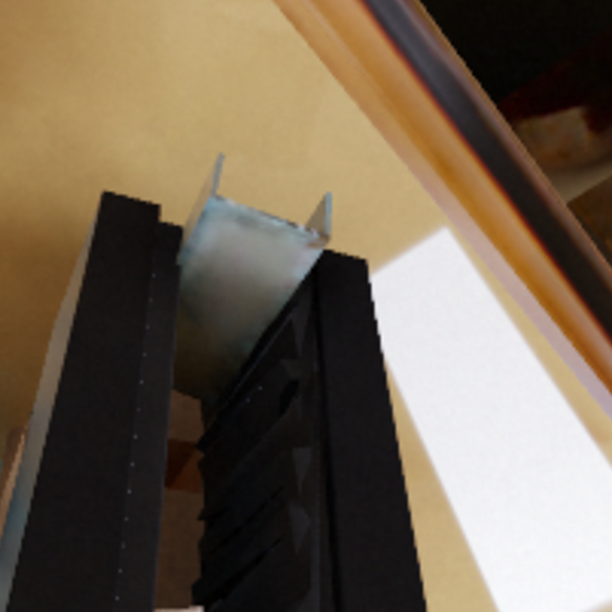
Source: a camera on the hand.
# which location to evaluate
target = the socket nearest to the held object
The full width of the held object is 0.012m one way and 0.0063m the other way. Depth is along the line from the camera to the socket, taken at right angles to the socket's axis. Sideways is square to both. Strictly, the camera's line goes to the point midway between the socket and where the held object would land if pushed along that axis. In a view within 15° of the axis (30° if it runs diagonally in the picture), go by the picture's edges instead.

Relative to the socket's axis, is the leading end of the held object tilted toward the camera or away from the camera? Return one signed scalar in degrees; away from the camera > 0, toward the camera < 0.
0.1
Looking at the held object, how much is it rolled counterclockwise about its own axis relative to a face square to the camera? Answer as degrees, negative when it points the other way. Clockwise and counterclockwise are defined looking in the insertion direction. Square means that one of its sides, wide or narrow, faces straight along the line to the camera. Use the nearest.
15.6
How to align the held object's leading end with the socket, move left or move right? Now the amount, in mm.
right, 4.3 mm
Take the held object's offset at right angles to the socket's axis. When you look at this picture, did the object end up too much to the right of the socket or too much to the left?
left
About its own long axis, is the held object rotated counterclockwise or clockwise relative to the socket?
clockwise
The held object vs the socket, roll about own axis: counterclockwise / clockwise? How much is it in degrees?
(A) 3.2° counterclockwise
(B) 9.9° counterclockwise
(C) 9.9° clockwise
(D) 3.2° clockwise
C
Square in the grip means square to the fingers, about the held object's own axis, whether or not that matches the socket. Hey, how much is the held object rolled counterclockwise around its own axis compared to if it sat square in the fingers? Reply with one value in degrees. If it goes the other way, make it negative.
-7.0
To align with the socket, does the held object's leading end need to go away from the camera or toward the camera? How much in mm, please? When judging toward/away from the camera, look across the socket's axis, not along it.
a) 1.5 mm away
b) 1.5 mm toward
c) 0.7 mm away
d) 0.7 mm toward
b
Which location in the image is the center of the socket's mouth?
(156, 460)
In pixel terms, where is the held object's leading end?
(172, 366)
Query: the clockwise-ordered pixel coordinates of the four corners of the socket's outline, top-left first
(113, 428), (200, 443), (200, 493), (109, 479)
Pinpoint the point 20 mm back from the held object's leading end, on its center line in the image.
(227, 273)
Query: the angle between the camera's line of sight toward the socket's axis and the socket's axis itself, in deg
28.6°
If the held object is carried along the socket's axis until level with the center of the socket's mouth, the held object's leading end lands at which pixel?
(135, 434)
